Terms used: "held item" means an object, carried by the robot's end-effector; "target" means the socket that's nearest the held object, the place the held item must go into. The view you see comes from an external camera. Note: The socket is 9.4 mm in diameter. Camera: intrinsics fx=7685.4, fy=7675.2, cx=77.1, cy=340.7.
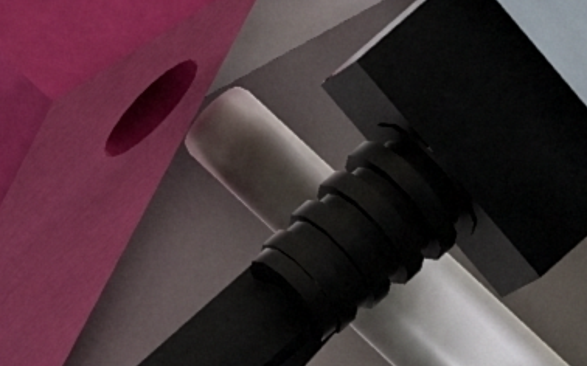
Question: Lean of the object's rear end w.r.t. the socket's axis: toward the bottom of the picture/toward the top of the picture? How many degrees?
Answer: 0 deg
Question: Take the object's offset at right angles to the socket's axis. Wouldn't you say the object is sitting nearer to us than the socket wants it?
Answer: No
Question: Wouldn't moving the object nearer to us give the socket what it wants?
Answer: Yes
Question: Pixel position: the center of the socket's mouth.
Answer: (151, 108)
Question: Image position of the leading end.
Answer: (211, 114)
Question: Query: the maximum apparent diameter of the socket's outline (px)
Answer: 130 px
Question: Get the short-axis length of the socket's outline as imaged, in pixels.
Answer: 35 px
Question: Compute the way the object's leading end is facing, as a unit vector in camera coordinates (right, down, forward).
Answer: [-0.70, -0.66, 0.27]
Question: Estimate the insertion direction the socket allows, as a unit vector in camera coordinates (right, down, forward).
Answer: [-0.70, -0.67, 0.25]
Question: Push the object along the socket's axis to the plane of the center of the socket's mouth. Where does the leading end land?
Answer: (187, 92)
